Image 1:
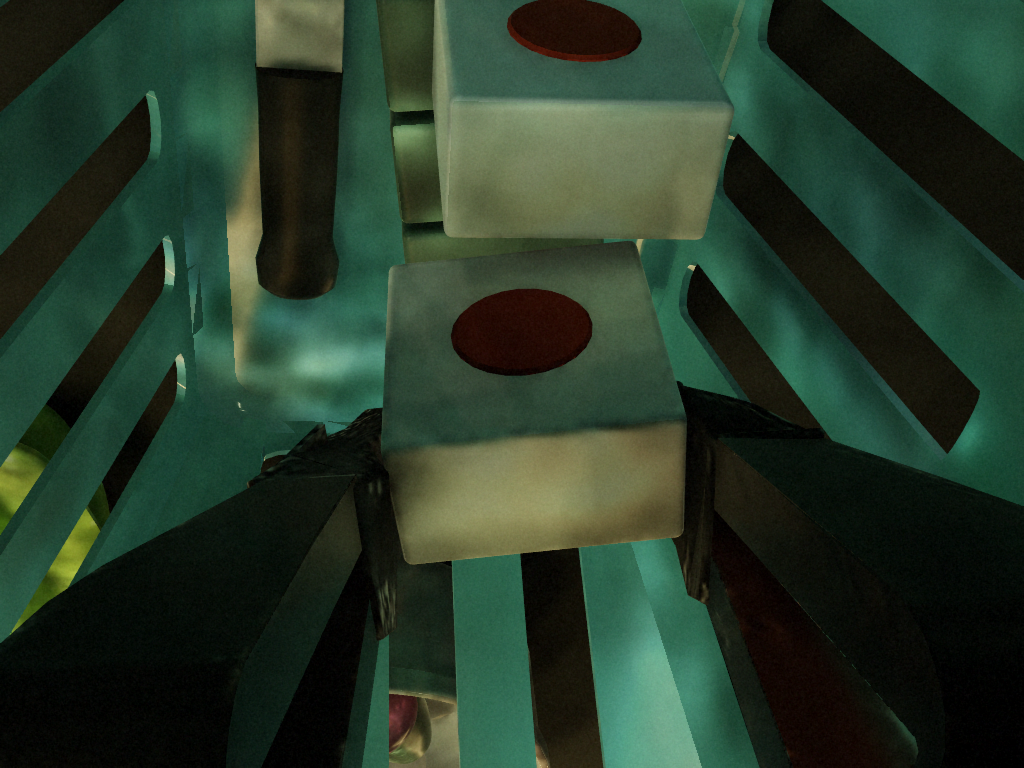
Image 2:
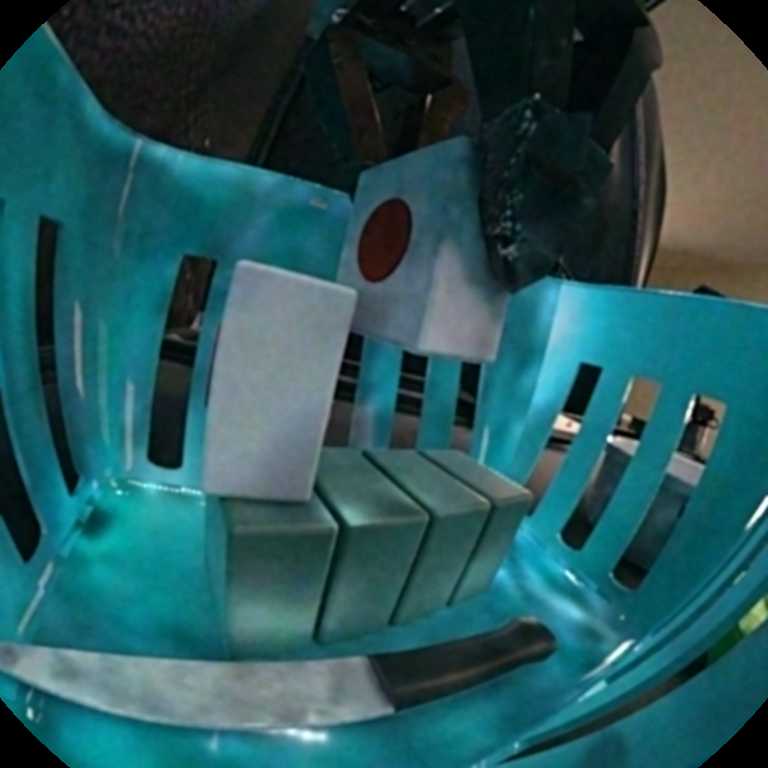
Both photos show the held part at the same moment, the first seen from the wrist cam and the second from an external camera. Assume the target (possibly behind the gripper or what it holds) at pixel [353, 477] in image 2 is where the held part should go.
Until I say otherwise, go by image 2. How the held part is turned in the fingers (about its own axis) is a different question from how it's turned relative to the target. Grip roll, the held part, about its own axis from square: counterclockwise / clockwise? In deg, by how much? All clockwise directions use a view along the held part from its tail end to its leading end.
2.4° counterclockwise

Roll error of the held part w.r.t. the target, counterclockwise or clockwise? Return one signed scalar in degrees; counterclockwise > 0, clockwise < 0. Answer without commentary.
3.1

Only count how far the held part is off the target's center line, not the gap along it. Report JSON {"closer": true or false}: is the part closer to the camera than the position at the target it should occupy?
{"closer": false}

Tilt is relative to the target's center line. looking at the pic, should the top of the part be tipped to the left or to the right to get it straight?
right

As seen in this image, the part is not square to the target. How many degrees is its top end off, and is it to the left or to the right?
2.4 degrees, to the left

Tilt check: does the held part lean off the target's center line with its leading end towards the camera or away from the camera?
away

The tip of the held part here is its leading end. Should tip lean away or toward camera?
toward
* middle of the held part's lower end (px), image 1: x=517, y=308
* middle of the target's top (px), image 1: x=502, y=170
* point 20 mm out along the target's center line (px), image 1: x=514, y=240
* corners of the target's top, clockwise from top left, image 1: x=388, y=124, x=611, y=109, x=606, y=212, x=400, y=227
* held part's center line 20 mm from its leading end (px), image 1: x=527, y=394
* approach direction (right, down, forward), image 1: [-0.09, -0.68, 0.73]
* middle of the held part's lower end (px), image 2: x=402, y=341
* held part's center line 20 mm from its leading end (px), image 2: x=421, y=251
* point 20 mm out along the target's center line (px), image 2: x=374, y=394
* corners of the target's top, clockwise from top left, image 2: x=289, y=443, x=355, y=446, x=433, y=514, x=349, y=525
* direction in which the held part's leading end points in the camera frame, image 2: [-0.20, 0.96, 0.21]
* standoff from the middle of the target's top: 32.4 mm
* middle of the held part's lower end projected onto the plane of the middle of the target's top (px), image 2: x=366, y=478
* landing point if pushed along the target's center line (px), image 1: x=498, y=187

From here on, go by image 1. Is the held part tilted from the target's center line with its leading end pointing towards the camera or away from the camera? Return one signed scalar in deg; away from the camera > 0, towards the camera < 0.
4.3
